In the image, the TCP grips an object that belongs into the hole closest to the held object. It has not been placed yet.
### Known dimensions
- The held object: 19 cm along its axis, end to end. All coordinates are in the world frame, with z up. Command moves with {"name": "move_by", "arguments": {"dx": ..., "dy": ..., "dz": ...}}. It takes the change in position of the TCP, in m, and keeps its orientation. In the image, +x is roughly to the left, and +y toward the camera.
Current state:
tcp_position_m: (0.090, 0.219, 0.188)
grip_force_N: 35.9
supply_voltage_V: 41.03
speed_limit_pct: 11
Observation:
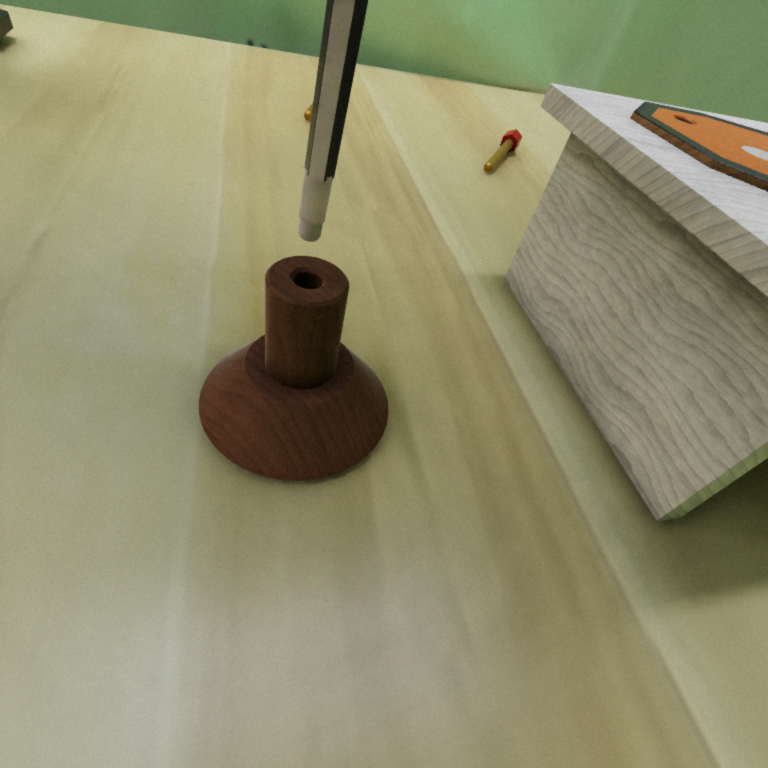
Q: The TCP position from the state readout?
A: (0.090, 0.219, 0.188)

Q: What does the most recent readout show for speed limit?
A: 11%

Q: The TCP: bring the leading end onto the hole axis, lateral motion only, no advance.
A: {"name": "move_by", "arguments": {"dx": -0.001, "dy": 0.003, "dz": 0.000}}
